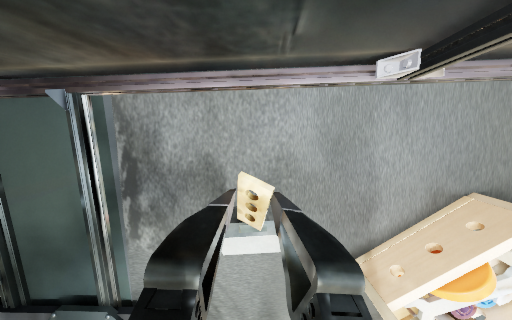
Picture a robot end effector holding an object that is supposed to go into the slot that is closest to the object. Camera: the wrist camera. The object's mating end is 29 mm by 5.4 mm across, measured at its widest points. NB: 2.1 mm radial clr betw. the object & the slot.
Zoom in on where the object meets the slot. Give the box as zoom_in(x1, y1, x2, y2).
zoom_in(200, 170, 310, 280)
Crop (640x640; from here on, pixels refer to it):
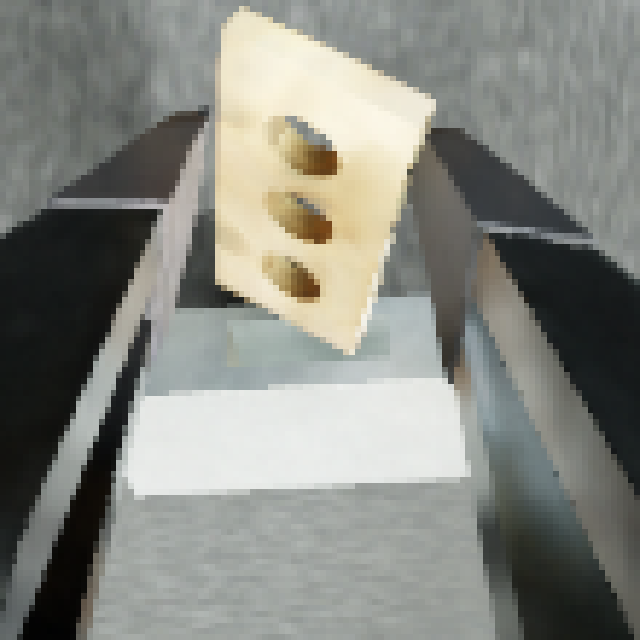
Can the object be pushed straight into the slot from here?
No. Tilt the object's back end 10 deg to the left and 6 deg away from the viewer, pivoting on its leading end. Turn it 28 deg anticlockwise, as seen from its back end. Move the object 2.1 mm to the right and 5.0 mm away from the viewer. Then push it straight in.
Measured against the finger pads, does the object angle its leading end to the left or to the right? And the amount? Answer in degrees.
0 deg
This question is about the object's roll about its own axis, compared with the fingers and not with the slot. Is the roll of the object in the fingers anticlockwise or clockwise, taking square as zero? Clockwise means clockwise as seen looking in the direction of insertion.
clockwise
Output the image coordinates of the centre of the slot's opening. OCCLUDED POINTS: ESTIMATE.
(307, 339)
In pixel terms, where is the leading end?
(288, 305)
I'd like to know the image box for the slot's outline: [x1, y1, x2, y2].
[224, 312, 389, 367]
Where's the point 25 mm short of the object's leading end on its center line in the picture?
(299, 236)
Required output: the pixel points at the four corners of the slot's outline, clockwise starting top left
(227, 322), (386, 312), (389, 357), (224, 367)
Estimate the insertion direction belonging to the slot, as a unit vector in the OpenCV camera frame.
[0.09, 0.75, 0.66]
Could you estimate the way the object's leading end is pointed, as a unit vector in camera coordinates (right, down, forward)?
[-0.10, 0.71, 0.70]
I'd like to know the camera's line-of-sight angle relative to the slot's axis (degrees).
28 deg
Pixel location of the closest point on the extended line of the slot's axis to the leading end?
(294, 278)
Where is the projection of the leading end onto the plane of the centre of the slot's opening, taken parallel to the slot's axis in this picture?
(302, 365)
